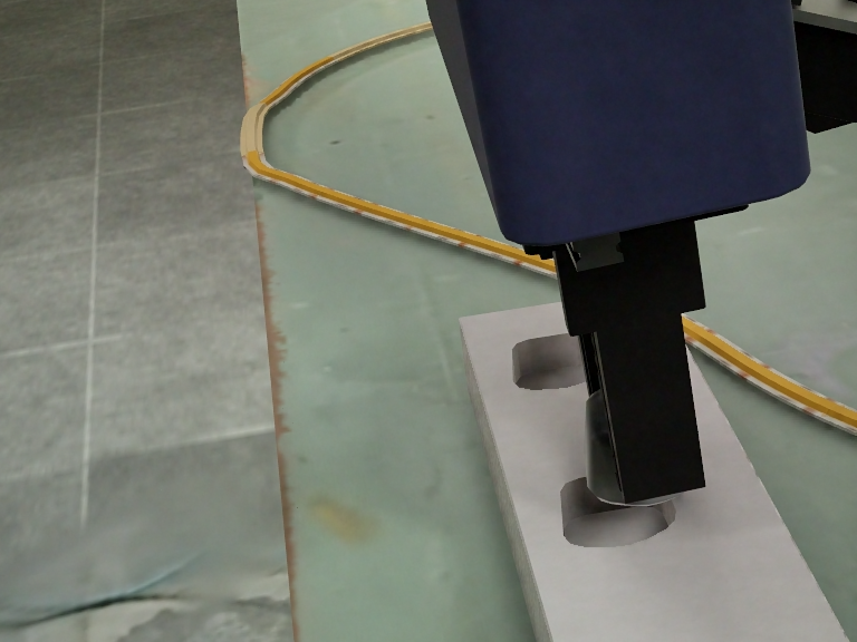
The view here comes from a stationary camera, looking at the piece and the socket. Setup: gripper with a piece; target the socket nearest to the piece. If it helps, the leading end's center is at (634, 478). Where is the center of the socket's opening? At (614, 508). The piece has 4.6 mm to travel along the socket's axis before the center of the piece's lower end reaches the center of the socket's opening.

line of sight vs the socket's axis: 59°
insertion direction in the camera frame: [0.12, 0.90, 0.42]
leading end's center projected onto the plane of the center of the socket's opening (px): (636, 497)

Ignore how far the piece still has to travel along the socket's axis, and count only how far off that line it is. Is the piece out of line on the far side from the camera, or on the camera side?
On the far side from the camera, 3.4 mm.

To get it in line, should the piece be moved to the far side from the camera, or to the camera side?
To the camera side, 3.4 mm.

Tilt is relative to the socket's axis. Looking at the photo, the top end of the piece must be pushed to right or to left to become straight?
left

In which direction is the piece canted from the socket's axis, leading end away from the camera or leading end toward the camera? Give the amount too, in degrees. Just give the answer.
toward, 2°

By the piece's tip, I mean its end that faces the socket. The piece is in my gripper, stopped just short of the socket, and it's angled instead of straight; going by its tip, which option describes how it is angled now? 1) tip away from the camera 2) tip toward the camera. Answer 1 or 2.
2
